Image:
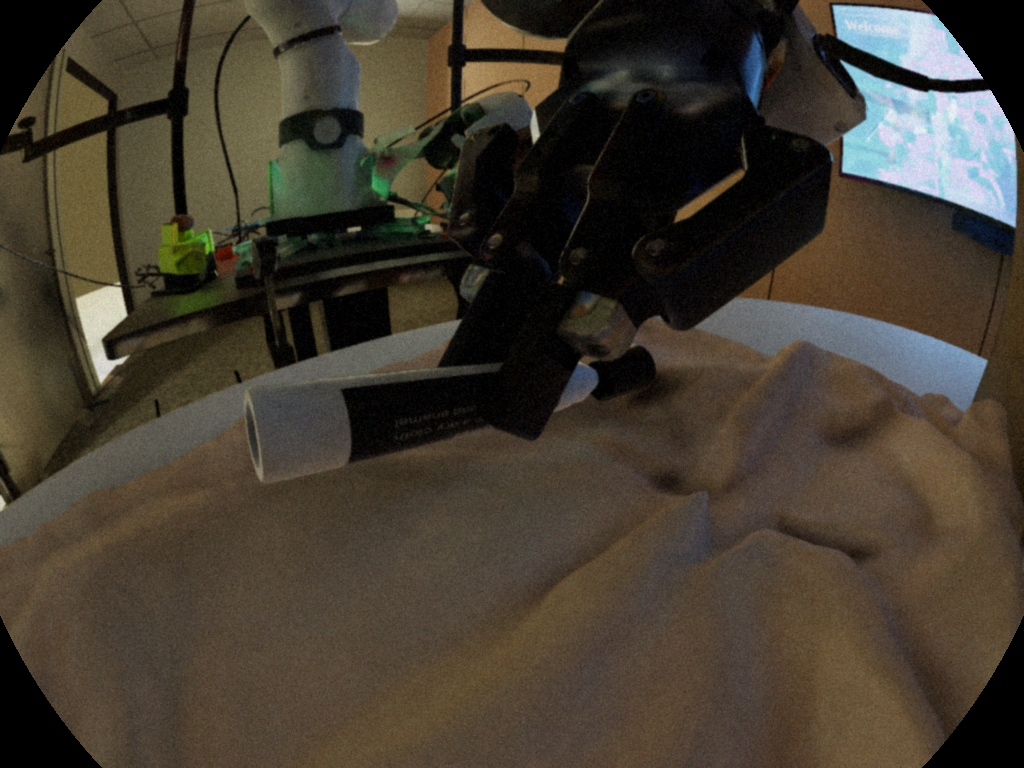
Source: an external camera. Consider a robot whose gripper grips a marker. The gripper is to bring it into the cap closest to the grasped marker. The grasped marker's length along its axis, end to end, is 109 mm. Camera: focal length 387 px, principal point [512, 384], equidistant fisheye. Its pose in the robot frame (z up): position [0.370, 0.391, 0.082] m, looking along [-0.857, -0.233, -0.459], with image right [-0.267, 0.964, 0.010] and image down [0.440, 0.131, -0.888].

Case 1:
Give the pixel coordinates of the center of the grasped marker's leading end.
[589, 378]
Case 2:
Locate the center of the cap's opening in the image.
[599, 381]
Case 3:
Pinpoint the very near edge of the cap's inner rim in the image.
[611, 376]
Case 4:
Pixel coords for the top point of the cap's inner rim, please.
[592, 362]
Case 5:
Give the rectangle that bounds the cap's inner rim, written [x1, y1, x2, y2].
[585, 362, 613, 400]
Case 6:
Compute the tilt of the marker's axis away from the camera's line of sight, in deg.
32°
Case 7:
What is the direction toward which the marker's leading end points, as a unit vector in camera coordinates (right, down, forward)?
[0.68, -0.10, 0.72]
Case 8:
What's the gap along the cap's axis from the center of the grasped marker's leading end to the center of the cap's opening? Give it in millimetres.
5.5 mm
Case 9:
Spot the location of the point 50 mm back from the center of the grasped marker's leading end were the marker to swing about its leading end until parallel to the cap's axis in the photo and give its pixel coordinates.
[464, 420]
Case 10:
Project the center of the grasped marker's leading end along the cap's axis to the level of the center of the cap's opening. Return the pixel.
[599, 374]
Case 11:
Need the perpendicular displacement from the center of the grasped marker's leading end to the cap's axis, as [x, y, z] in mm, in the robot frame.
[-0.1, 0.0, -2.7]
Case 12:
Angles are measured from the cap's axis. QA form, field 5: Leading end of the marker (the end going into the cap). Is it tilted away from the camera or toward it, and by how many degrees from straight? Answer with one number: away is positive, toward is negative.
18°
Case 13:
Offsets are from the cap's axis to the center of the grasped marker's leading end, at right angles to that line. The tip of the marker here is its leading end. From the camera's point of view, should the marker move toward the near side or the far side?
Toward the far side.
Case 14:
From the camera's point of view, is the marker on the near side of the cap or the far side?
The near side.
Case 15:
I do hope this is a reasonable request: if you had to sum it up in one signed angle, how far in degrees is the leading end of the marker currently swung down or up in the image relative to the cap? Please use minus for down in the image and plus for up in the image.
-5°
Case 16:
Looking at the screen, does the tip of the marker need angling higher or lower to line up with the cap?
Higher
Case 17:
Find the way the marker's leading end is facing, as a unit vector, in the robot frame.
[-0.85, 0.48, -0.23]
